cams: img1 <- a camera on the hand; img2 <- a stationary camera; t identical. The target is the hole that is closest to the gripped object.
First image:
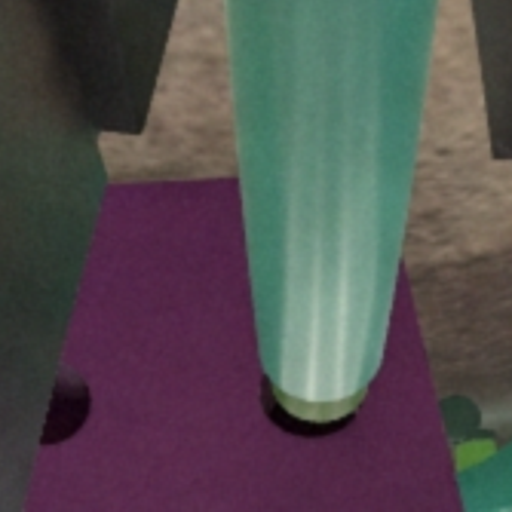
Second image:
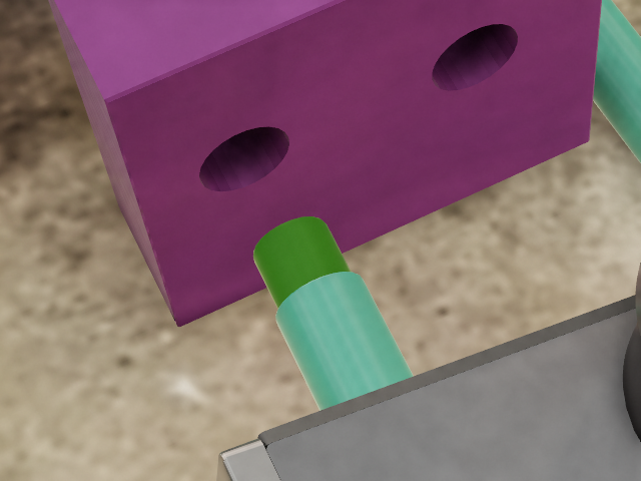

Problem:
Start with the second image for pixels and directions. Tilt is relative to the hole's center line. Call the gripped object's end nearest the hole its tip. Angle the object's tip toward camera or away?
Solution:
away
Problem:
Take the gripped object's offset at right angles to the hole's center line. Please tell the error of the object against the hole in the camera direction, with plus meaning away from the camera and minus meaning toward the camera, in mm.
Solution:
-8 mm
